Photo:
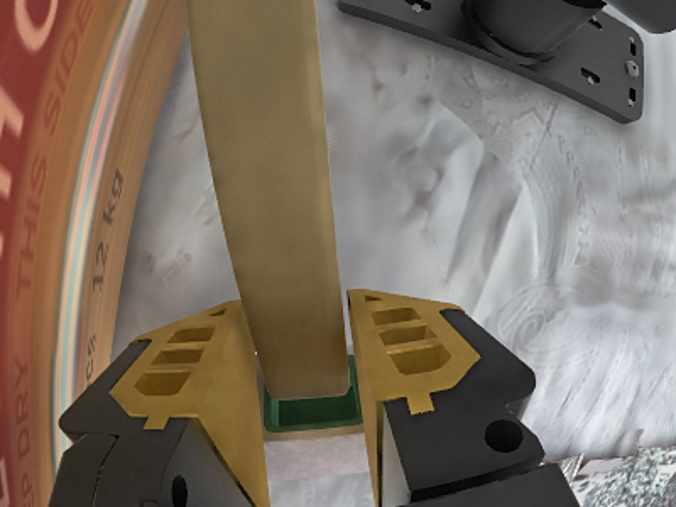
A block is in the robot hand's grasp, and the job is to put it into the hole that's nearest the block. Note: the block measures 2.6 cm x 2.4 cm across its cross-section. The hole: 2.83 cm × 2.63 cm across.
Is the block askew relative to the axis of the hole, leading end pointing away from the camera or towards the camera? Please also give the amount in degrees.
2 degrees towards
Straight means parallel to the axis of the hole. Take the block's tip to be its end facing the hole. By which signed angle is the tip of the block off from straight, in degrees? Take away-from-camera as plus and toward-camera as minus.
-2°
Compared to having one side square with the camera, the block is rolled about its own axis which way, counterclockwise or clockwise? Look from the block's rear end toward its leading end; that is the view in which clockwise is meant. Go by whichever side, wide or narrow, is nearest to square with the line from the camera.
clockwise
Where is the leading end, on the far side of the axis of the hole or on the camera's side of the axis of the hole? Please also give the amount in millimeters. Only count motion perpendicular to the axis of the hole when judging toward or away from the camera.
3.9 mm to the far side
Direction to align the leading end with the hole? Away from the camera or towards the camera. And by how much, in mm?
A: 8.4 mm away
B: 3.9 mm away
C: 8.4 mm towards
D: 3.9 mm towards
D
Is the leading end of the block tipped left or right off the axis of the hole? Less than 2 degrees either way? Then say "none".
none
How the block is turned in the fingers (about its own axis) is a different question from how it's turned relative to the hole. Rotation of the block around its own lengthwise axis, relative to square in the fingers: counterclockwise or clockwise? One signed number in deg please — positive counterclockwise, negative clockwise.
-2
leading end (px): [309, 373]
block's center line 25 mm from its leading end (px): [299, 319]
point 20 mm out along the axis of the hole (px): [305, 352]
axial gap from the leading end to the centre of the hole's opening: 5.1 mm
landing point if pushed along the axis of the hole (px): [311, 382]
